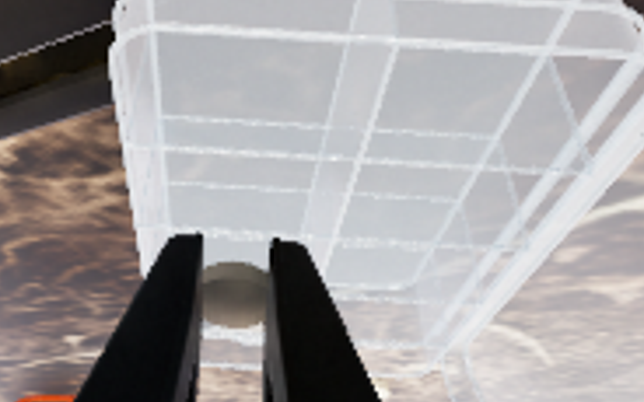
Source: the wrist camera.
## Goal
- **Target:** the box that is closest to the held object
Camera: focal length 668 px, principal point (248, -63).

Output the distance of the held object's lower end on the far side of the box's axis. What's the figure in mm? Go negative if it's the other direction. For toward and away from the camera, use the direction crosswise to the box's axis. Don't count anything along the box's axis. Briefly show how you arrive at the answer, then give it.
Leading end at (235, 279), box at (233, 263)
Gap along the axis ≈ 8.5 mm
Pushed straight in, it lands at (238, 220)
Its miss has a component of 43.2 px toward the camera
Scale that way ≈ 2.6 px/mm
Offset = 43.2 / 2.6 = 16.6 mm
Answer: -16.6

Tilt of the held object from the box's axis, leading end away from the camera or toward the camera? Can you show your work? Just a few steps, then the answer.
Leading end at (235, 279)
10 mm back along its center line: (230, 351)
If it were straight, that would be at (231, 358)
The difference has a component of 5.0 px toward the camera
At about 2.31 px/mm, that's 5.0 / 2.31 = 2.2 mm
Its rear end leans asin(2.2 / 10) = 13° that way, so its leading end points away from the camera
Answer: Away

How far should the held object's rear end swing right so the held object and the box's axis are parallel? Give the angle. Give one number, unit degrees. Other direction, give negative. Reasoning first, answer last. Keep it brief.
Leading end at (235, 279)
10 mm back along its center line: (230, 351)
If it were straight, that would be at (231, 358)
The difference has a component of 1.2 px left
At about 7.62 px/mm, that's 1.2 / 7.62 = 0.2 mm
Its rear end leans asin(0.2 / 10) = 1° that way, so its leading end points right
Answer: 1

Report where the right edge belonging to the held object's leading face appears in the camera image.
(277, 282)

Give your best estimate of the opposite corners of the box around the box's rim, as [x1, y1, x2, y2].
[140, 227, 330, 294]

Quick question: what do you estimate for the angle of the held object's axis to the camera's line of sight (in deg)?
58 deg

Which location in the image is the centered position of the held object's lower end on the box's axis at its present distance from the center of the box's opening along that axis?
(230, 318)
